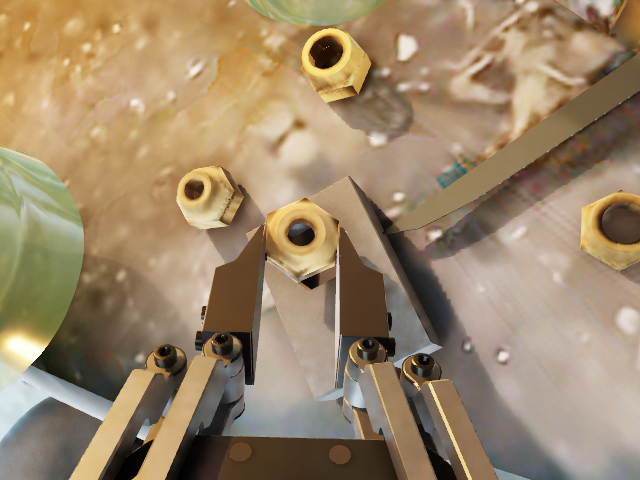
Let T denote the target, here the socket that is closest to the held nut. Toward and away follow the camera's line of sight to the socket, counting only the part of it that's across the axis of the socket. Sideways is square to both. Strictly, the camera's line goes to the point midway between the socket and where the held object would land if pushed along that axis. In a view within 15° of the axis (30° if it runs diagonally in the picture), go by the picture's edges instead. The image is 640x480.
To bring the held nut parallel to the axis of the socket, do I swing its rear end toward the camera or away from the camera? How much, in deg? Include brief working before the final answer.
Leading end at (301, 243)
10 mm back along its center line: (301, 237)
If it were straight, that would be at (290, 237)
The difference has a component of 8.4 px toward the camera
At about 2.71 px/mm, that's 8.4 / 2.71 = 3.1 mm
Its rear end leans asin(3.1 / 10) = 18° that way, so its leading end points away from the camera
Final answer: 18° away
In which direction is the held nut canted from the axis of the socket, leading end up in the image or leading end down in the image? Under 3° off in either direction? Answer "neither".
Down
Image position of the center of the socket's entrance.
(312, 251)
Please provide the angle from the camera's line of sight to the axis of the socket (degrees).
23
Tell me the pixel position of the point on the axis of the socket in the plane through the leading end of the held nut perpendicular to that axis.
(302, 244)
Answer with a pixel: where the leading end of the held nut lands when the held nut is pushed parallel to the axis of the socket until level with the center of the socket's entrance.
(311, 250)
